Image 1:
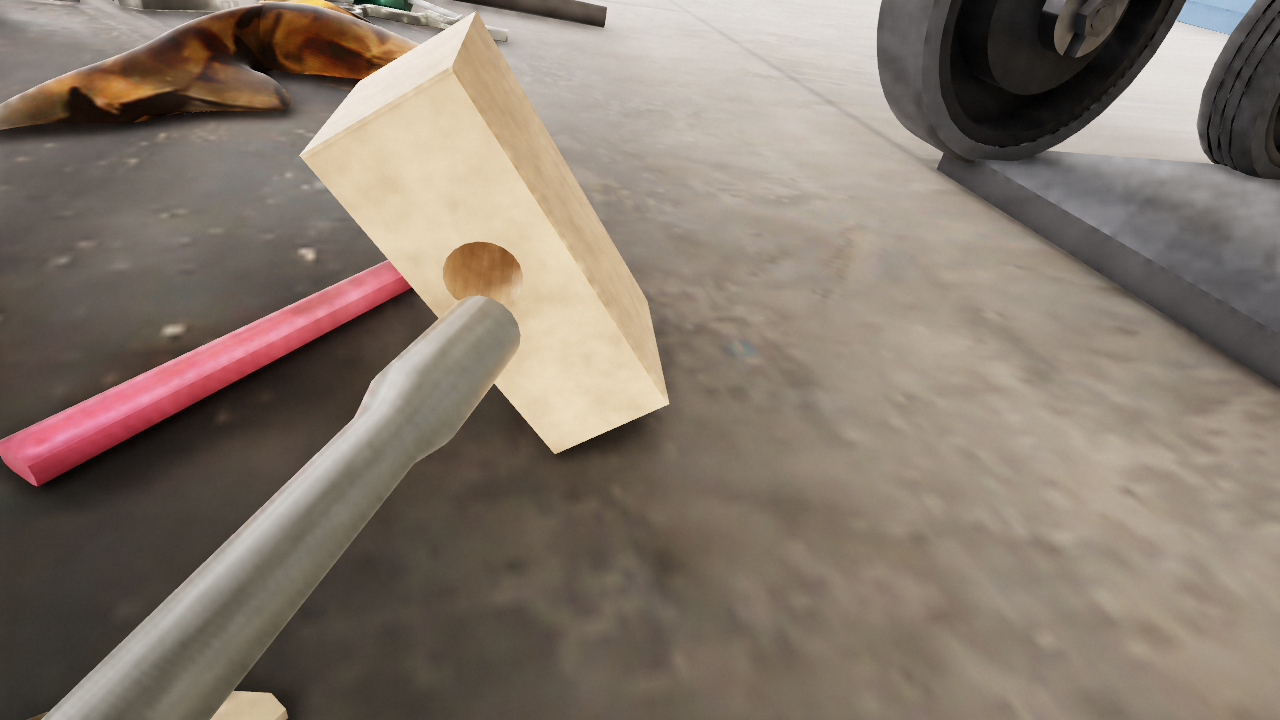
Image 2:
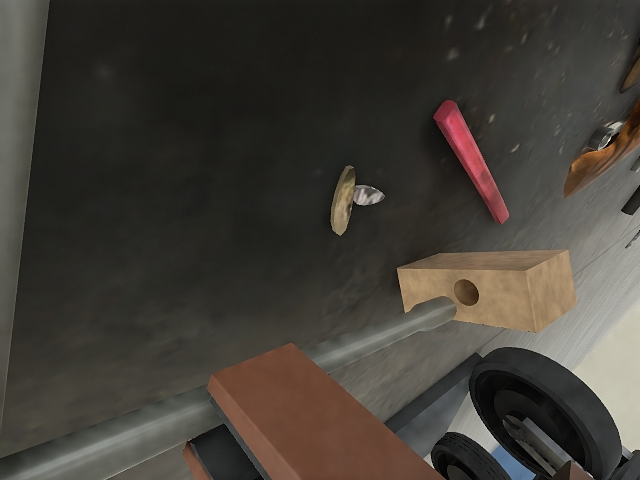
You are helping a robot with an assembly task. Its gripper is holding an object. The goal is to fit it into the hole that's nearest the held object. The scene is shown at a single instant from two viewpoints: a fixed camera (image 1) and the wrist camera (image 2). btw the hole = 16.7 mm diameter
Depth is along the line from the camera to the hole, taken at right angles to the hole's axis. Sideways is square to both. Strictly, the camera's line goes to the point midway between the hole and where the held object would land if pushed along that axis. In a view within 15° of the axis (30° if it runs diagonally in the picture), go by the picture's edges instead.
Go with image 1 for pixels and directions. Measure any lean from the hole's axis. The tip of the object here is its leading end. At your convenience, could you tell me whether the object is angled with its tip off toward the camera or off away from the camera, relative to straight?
Away
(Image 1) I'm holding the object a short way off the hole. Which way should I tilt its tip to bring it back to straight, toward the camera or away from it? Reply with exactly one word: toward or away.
toward
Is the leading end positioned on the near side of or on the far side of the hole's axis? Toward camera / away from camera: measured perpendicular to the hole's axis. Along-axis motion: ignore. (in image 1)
Near side
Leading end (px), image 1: (483, 331)
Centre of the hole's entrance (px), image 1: (483, 276)
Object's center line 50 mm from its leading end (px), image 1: (327, 503)
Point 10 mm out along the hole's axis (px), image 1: (479, 302)
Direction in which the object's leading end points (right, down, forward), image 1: [0.17, -0.45, 0.88]
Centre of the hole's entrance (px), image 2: (466, 292)
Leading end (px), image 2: (444, 308)
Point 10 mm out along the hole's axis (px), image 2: (456, 297)
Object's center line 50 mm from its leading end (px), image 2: (402, 325)
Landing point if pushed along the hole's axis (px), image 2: (467, 296)
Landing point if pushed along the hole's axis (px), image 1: (491, 269)
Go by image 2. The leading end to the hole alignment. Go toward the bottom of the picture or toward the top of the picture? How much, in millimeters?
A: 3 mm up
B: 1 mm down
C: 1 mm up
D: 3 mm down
A
